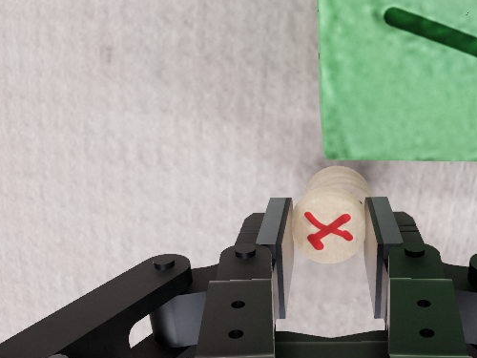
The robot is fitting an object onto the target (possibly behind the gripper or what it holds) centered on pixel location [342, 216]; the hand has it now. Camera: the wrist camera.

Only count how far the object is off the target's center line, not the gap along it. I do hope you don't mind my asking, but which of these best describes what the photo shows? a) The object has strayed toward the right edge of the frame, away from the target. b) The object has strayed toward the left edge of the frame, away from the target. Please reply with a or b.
b
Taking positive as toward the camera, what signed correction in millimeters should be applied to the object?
-2 mm
